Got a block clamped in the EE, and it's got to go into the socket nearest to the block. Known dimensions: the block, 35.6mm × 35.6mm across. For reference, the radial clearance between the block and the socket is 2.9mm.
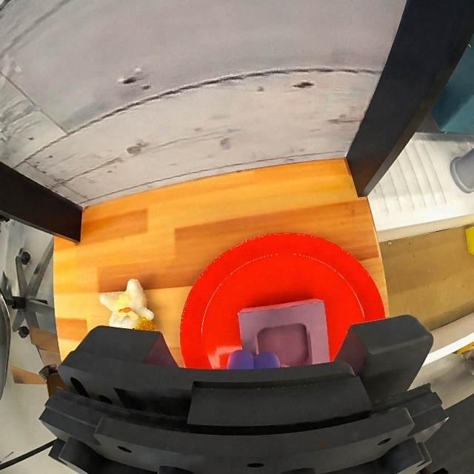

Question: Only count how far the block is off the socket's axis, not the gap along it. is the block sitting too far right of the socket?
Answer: no

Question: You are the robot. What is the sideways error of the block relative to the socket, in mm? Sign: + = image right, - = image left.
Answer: -22.5 mm

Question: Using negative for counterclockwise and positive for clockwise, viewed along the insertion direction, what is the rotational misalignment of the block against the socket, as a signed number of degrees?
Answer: +13°

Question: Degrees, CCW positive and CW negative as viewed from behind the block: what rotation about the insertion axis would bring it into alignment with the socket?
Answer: 13°

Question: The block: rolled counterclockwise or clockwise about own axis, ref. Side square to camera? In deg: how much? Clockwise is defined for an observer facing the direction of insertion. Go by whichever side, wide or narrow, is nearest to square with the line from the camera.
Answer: 8 deg clockwise

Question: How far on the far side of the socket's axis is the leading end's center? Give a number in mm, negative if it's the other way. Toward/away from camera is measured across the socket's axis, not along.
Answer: 14.3

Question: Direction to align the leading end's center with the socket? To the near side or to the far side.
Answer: near side

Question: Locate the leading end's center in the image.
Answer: (252, 372)

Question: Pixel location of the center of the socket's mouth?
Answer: (284, 351)

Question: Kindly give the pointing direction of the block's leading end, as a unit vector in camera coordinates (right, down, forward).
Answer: [0.05, 0.11, 0.99]

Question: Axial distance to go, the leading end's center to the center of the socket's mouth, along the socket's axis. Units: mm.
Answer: Can't tell exactly at this size: roughly 1 to 20 mm. A closer look would settle it.

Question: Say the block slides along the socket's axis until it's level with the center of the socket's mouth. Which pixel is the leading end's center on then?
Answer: (253, 368)

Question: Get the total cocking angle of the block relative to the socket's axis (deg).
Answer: 8
